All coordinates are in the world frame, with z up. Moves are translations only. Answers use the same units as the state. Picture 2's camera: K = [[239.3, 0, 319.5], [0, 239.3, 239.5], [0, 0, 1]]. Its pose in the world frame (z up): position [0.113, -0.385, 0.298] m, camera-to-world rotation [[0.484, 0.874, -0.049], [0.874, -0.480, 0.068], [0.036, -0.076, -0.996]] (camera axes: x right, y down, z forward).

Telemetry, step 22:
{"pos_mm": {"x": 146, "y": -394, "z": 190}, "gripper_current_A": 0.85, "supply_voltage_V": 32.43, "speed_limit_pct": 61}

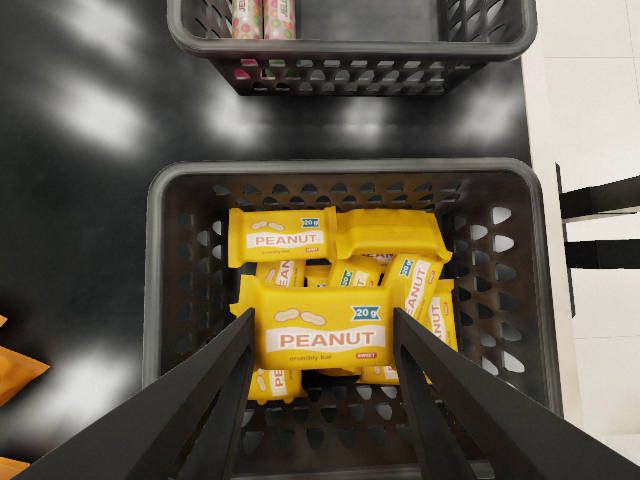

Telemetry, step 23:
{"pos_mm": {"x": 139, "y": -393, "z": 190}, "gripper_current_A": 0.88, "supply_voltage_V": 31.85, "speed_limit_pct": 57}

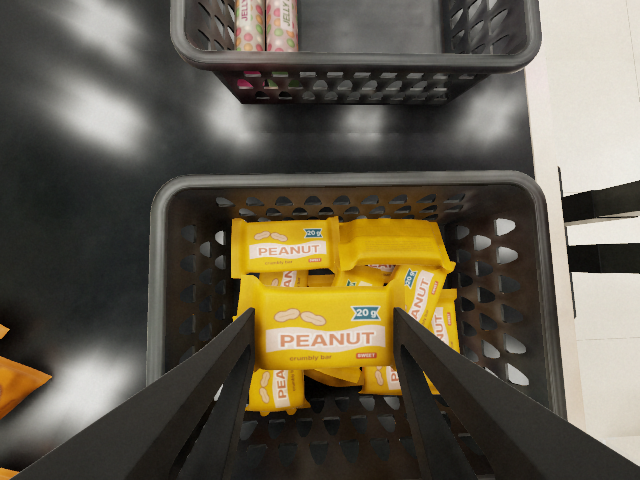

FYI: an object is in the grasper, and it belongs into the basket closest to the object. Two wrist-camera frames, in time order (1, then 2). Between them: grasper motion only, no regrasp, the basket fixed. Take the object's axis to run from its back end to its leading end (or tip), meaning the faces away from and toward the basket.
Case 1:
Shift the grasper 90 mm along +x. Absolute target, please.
{"x": 229, "y": -393, "z": 190}

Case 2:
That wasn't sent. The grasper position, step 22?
{"x": 146, "y": -394, "z": 190}
